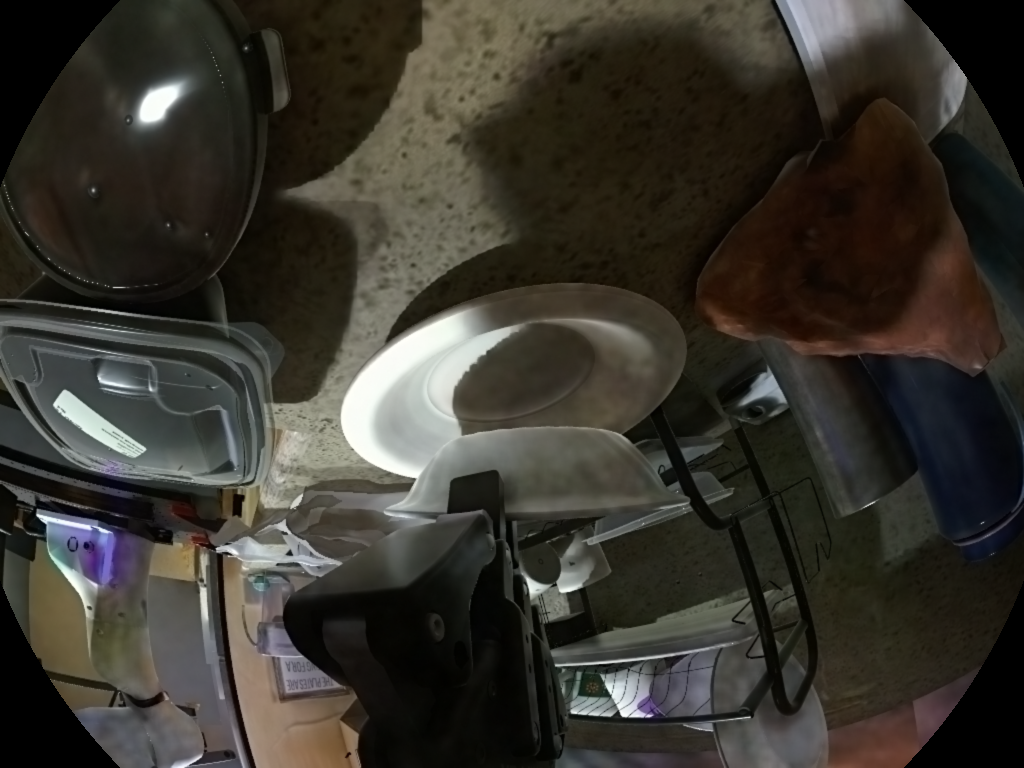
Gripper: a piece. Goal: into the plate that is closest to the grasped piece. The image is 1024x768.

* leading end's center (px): [535, 442]
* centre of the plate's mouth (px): [524, 423]
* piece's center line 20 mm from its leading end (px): [536, 474]
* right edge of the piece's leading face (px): [620, 437]
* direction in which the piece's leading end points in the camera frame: [-0.02, -0.95, 0.31]
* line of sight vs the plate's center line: 65°
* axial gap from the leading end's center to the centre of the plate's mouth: 16 mm
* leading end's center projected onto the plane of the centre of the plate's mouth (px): [528, 420]
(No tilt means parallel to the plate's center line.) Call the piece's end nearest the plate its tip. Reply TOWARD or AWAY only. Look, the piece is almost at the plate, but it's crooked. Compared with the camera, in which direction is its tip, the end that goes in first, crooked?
TOWARD
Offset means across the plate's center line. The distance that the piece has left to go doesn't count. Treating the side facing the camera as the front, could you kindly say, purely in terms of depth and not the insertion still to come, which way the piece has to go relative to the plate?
Toward the back
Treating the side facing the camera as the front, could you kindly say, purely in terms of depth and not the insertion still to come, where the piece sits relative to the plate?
In front of it
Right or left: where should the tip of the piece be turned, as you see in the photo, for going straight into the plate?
left
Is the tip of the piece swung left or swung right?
It's swung right.
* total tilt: 17°
